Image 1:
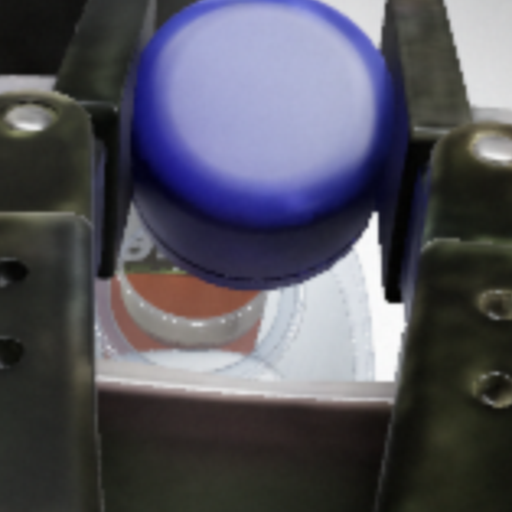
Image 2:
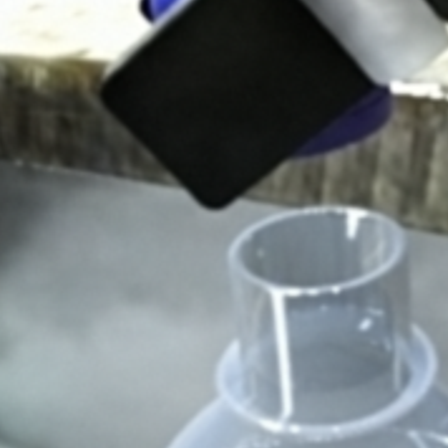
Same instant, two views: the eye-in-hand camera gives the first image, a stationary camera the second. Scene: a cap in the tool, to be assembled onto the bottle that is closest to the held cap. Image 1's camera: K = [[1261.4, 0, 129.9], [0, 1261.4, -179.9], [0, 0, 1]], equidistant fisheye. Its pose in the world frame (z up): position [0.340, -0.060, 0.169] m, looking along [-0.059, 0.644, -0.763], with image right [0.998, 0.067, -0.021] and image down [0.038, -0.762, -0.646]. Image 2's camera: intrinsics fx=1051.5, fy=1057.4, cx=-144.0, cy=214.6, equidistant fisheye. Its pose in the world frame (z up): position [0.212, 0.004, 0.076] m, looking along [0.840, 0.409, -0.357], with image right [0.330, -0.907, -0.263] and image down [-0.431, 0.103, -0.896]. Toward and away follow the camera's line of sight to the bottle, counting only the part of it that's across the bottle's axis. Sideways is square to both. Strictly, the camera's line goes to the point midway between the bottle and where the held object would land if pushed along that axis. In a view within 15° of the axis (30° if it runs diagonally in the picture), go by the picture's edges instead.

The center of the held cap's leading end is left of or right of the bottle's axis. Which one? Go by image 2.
left
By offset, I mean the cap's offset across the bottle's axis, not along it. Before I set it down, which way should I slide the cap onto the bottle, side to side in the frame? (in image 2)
Right
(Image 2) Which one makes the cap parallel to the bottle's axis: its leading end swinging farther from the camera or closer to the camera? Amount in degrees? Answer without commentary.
closer, 1 deg
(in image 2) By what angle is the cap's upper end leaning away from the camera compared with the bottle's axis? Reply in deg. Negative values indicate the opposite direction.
-1
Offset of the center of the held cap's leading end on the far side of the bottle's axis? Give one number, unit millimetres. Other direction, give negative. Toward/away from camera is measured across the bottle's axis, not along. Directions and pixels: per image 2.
6.4
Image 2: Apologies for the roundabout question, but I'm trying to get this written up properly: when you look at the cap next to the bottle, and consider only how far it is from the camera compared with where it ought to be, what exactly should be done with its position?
Move it closer to the camera
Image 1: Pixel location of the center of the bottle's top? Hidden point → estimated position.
(198, 243)
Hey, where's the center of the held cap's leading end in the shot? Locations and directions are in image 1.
(254, 173)
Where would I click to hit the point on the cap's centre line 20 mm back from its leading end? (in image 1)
(262, 102)
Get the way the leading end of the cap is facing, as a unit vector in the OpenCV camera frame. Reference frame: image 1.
[0.05, 0.63, 0.77]
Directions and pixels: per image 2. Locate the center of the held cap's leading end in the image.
(281, 113)
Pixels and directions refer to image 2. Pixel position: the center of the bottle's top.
(318, 248)
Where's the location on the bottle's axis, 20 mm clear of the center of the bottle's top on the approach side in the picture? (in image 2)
(303, 108)
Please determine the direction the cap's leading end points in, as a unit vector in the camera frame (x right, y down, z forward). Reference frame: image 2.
[0.26, 0.89, 0.38]
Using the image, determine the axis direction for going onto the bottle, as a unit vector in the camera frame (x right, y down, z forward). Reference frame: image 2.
[0.26, 0.90, 0.36]
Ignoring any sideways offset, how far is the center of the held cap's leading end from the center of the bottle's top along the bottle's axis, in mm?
17.2 mm
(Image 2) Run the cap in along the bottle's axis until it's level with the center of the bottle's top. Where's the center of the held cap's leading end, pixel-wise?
(295, 228)
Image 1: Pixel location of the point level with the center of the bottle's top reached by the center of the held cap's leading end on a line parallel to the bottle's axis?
(246, 225)
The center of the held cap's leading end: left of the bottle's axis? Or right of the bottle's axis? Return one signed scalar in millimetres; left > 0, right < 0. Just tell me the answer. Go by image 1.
-6.2
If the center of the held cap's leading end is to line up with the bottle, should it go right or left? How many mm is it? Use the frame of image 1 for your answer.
left, 6.2 mm
